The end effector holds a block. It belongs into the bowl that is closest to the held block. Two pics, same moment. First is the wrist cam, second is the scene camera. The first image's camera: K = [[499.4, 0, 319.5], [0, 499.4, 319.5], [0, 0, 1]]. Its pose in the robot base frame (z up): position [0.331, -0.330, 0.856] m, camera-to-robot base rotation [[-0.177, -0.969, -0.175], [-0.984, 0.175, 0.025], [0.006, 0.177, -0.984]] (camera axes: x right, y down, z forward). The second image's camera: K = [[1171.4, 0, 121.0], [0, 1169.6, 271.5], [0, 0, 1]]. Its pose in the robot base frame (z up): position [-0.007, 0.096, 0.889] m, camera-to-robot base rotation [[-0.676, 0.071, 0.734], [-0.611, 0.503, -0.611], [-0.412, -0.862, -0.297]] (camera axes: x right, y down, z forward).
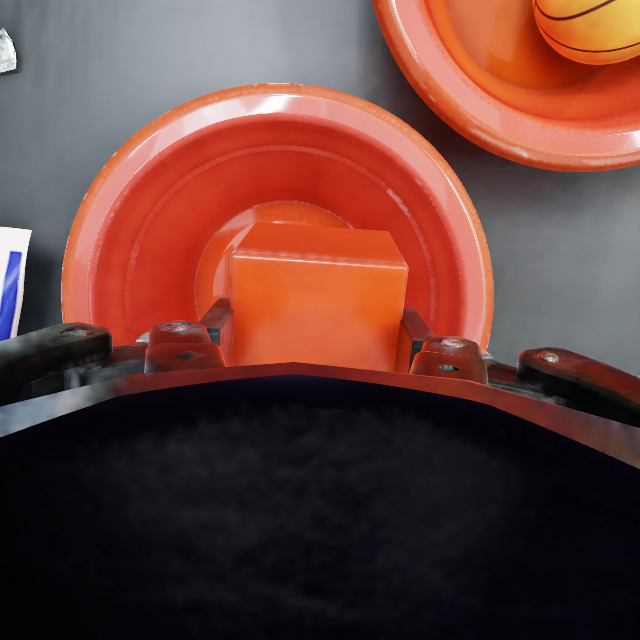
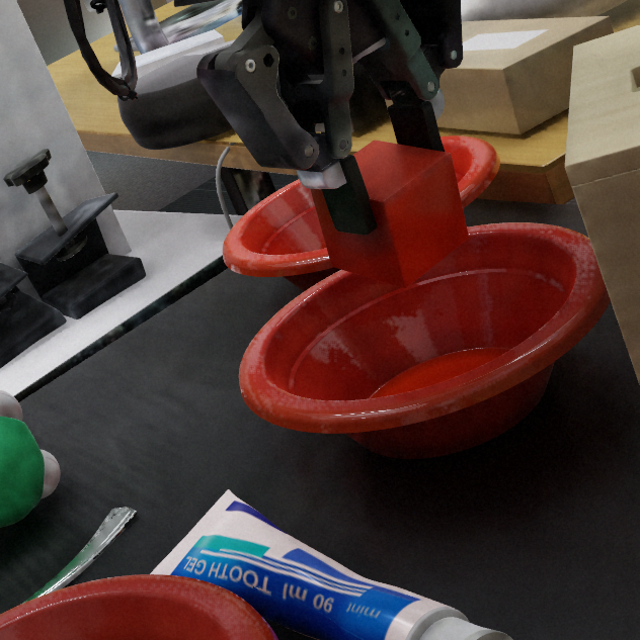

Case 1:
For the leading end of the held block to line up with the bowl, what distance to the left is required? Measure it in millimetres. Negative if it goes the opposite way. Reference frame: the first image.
+15.6

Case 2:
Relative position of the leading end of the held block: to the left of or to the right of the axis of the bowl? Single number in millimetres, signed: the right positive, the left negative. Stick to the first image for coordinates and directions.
+15.6

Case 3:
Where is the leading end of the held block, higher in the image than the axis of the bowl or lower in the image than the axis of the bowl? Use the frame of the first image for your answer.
Higher

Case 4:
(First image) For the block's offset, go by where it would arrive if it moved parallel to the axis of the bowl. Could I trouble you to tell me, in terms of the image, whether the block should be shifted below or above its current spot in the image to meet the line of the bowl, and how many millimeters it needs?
Below, 11.2 mm

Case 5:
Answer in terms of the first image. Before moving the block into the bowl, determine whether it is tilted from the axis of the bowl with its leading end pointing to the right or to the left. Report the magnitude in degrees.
1.4 deg right

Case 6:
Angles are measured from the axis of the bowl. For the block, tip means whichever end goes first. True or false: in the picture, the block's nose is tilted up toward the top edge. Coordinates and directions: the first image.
True

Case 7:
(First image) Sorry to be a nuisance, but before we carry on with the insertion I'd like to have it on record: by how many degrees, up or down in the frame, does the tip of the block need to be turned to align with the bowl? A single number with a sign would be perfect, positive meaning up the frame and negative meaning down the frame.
-11.0°

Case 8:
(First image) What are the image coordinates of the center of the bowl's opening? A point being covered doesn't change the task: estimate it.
(279, 312)

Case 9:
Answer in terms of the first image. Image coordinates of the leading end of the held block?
(317, 291)

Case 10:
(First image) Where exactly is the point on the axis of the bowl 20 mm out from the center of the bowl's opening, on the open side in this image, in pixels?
(275, 321)

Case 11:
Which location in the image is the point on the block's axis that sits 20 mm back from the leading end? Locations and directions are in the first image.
(316, 310)

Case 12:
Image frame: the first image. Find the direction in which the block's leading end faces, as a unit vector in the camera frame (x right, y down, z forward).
[0.02, -0.36, 0.93]

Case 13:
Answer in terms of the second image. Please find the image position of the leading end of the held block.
(399, 253)

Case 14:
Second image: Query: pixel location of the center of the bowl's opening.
(413, 310)

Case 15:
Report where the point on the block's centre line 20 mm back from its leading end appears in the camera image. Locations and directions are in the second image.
(390, 217)

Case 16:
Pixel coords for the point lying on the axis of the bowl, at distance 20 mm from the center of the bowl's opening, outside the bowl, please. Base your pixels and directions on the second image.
(398, 273)

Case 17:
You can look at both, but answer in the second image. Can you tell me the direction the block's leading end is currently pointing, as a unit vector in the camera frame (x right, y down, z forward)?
[0.32, 0.83, 0.46]

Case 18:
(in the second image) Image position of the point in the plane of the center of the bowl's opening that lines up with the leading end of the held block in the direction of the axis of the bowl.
(415, 292)

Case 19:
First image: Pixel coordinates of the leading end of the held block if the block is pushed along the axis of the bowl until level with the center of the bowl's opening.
(317, 284)

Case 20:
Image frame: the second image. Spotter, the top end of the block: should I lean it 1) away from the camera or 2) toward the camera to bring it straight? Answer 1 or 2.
1

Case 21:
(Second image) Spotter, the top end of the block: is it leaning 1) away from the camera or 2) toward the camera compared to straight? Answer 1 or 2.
2
